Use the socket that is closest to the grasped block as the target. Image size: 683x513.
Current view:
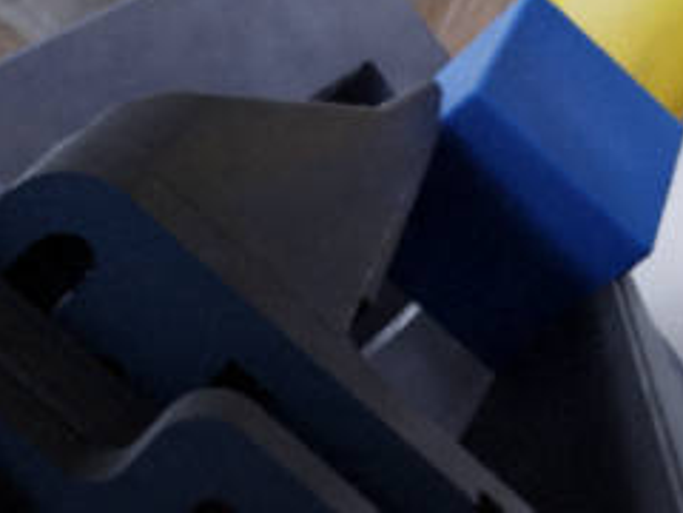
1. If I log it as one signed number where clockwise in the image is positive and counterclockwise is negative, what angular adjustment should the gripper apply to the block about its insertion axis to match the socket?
14°
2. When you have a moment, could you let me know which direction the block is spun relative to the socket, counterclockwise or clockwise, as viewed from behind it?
Counterclockwise
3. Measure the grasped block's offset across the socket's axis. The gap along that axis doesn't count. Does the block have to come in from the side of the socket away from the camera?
Yes
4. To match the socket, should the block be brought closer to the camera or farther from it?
Closer
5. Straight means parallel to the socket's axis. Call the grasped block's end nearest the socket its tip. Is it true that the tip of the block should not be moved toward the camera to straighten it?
Yes
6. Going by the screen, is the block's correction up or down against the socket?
The correction is up on the screen.
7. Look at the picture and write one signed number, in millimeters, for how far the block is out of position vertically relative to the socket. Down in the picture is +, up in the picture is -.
+9 mm
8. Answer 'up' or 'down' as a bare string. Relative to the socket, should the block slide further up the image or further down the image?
up
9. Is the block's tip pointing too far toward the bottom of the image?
Yes
